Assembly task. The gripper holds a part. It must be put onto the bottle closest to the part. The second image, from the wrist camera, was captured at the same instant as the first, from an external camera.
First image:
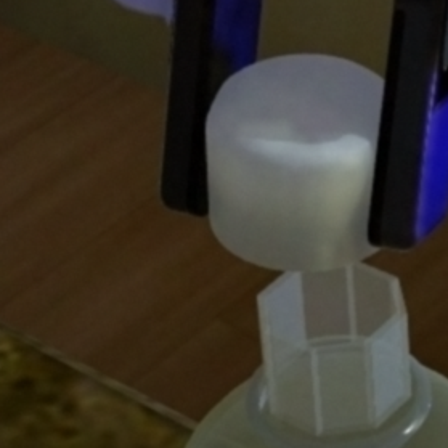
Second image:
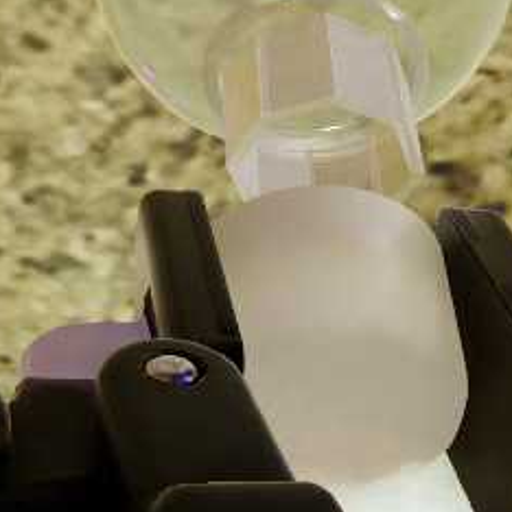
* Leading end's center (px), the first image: (306, 212)
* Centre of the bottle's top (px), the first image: (331, 304)
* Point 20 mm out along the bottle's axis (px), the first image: (324, 193)
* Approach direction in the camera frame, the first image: [0.05, 0.83, 0.55]
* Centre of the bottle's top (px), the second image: (325, 170)
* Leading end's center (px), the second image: (312, 276)
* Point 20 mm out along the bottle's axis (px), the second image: (340, 297)
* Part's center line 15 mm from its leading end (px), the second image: (327, 387)
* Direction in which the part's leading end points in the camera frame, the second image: [0.05, -0.61, 0.79]
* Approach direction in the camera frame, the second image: [0.08, -0.60, 0.80]
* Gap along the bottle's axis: 16.7 mm
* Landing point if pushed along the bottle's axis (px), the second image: (301, 171)
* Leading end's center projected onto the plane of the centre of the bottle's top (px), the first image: (313, 303)
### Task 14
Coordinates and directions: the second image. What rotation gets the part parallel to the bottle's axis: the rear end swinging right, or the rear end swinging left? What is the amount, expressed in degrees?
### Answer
Left, 1°
